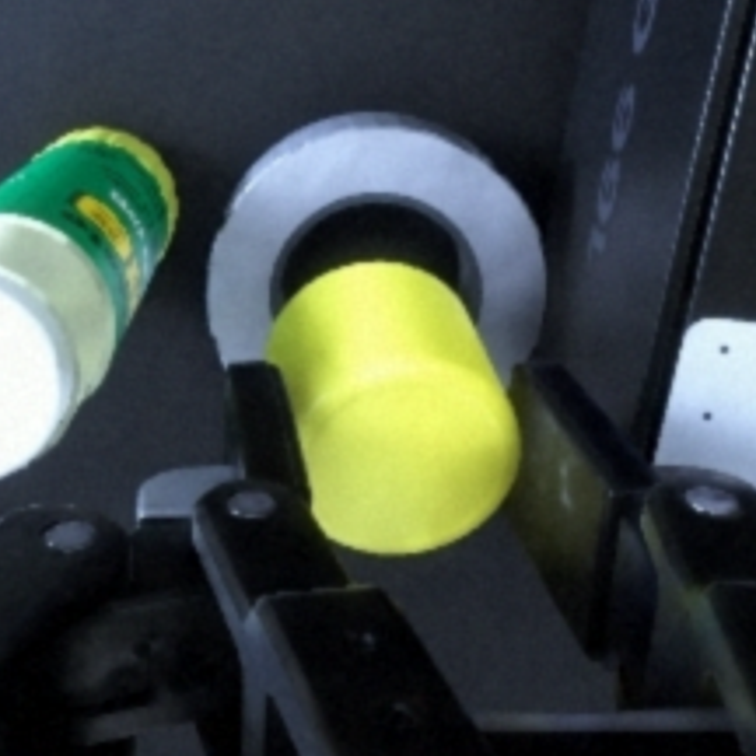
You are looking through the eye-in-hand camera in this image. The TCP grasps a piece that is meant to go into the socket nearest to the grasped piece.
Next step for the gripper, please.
Tilt the piece's tail end 7° left and 12° up in the image, pivoting on its leading end. Move the piece 3 mm right. Then push it straight in.

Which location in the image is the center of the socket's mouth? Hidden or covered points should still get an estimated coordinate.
[374, 296]

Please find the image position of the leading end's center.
[369, 355]

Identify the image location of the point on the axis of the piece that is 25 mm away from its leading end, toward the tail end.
[398, 447]

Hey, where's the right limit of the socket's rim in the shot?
[471, 299]

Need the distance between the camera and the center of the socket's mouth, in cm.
22.7 cm

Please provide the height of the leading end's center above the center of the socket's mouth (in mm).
38 mm

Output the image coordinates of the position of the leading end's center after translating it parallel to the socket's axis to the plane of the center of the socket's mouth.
[358, 291]

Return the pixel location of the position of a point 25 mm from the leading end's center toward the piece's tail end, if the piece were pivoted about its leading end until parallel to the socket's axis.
[379, 412]
